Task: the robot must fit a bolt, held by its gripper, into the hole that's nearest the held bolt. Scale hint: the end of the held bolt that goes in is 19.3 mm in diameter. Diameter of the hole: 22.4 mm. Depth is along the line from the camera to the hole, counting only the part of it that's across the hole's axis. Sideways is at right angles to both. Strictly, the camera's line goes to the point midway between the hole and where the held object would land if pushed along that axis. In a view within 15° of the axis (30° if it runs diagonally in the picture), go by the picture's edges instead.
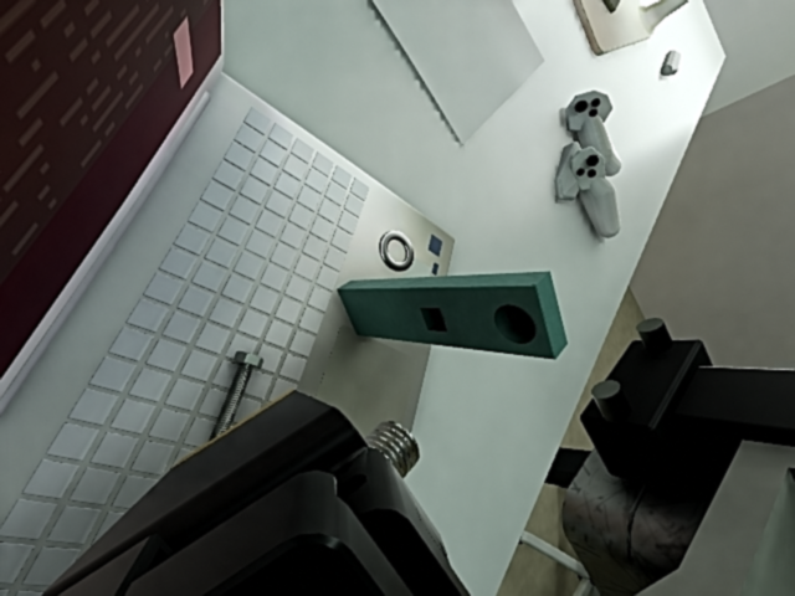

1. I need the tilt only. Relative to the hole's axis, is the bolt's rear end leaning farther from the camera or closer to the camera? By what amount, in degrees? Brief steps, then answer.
If it were straight, the bolt would be seen about 66° from end-on
It's seen about 60° from end-on
Its rear end leans 66 - 60 = 6° closer to the camera, so its leading end points farther from the camera
So: 6° closer
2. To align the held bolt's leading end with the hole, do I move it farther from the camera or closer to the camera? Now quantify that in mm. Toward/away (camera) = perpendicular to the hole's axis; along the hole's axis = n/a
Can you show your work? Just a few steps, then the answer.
Leading end at (401, 440), hole at (514, 324)
Gap along the axis ≈ 86.0 mm
Pushed straight in, it lands at (513, 323)
Its miss has a component of 0.2 px closer to the camera
Scale that way ≈ 1.47 px/mm
Offset = 0.2 / 1.47 = 0.1 mm
So: 0.1 mm farther
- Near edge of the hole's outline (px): (526, 312)
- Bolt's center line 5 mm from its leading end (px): (392, 449)
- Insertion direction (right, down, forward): [0.66, -0.46, 0.60]
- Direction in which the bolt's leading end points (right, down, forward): [0.61, -0.41, 0.68]
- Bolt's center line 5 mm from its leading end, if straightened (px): (392, 449)
